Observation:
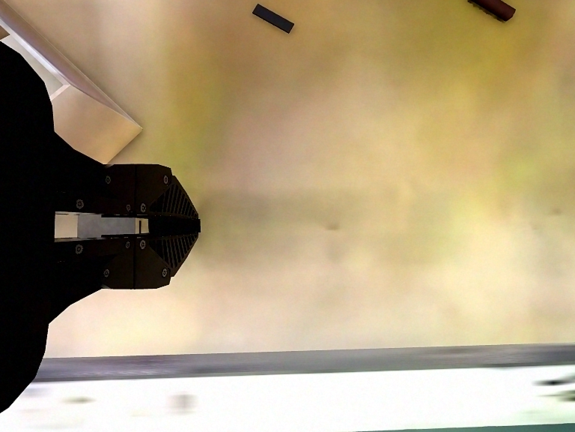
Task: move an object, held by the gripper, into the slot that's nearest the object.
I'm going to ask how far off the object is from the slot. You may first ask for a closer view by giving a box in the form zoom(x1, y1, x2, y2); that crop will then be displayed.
zoom(120, 180, 220, 280)
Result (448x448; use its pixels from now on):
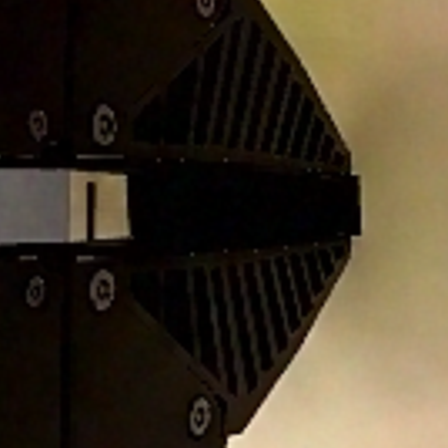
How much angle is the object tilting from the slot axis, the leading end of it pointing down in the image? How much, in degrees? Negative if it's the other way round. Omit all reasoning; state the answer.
-1
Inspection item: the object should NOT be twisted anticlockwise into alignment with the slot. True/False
True
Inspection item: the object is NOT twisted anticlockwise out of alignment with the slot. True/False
False
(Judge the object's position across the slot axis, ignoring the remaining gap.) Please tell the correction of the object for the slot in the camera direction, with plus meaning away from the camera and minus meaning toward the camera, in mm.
-2 mm
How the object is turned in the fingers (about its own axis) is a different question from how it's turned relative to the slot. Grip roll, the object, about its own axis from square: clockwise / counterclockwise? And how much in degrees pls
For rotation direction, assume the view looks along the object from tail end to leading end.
counterclockwise, 9°
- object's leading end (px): [128, 205]
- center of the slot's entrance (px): [90, 221]
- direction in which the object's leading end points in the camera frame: [-1.00, 0.00, -0.01]
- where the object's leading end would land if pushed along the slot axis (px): [97, 205]
